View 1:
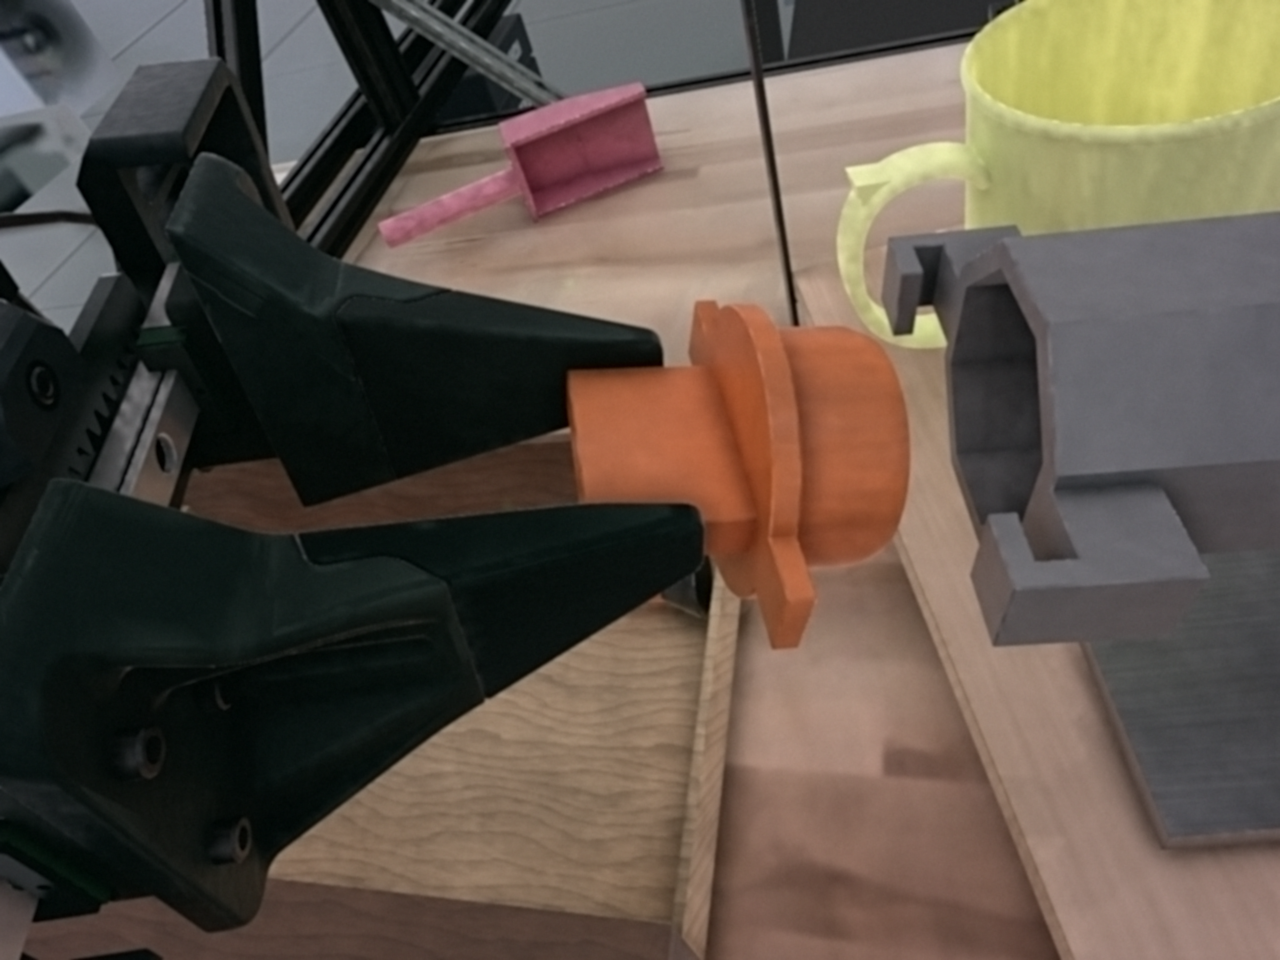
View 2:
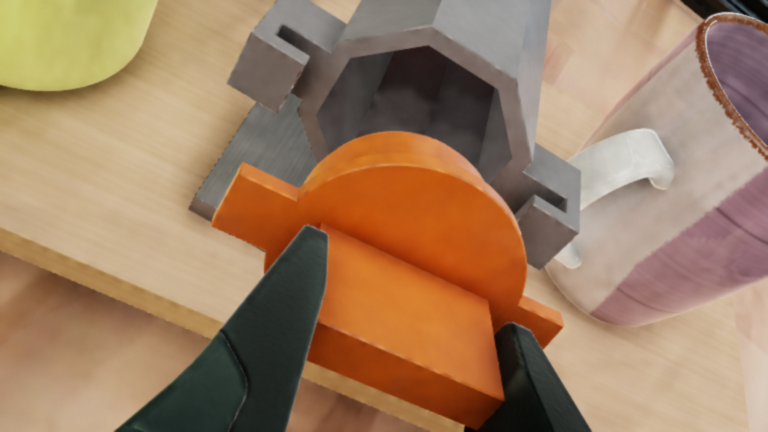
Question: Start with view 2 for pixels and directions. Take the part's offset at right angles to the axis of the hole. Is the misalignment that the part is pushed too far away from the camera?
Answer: Yes
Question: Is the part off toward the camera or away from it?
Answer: away
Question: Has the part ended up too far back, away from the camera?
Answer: Yes
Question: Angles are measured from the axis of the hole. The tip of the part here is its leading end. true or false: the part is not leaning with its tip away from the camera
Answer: false
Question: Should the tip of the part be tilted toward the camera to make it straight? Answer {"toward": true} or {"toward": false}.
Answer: {"toward": true}
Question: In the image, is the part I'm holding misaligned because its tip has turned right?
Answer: No
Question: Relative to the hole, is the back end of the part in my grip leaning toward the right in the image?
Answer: Yes
